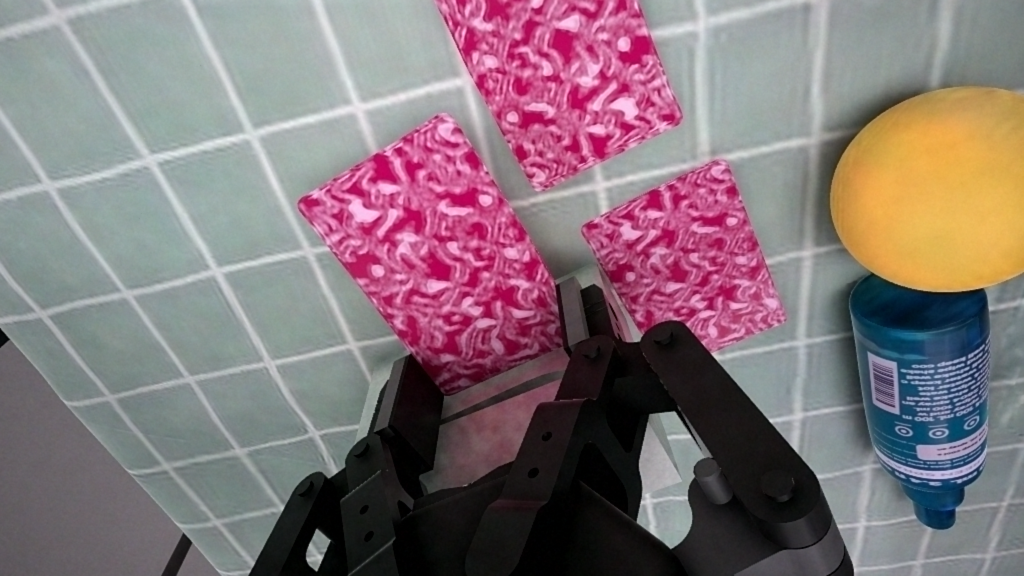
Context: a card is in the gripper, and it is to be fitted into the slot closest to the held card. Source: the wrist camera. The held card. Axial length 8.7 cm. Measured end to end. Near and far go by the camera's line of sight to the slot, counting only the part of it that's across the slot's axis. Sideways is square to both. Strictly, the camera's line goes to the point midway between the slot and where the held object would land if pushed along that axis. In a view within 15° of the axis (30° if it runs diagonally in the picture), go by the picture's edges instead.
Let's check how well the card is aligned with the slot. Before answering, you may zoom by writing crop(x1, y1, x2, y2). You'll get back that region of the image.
crop(280, 120, 680, 520)
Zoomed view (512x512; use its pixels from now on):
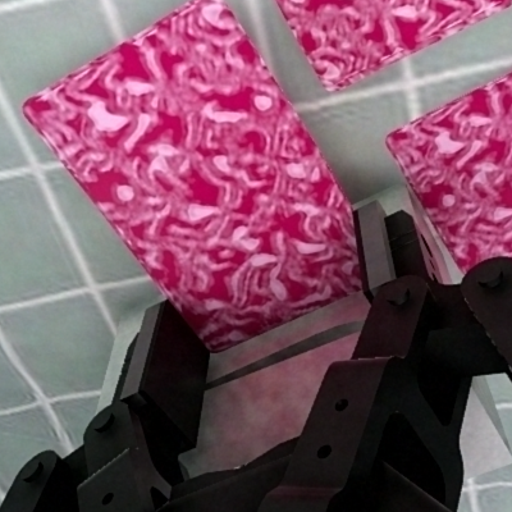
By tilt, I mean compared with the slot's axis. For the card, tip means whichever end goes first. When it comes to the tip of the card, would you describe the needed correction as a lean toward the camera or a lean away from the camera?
Away
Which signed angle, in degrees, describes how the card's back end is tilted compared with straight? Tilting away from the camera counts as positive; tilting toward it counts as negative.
+3°
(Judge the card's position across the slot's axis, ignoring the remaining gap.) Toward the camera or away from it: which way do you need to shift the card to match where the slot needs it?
Toward
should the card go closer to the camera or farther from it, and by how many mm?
closer to the camera, 5.2 mm
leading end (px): (300, 317)
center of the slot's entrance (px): (264, 361)
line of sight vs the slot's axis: 53°
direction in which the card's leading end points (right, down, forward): [0.48, 0.76, 0.43]
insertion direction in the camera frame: [0.48, 0.73, 0.49]
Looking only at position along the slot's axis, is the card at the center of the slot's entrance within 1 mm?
yes
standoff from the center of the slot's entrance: 0.3 mm
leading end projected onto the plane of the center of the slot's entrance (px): (301, 318)
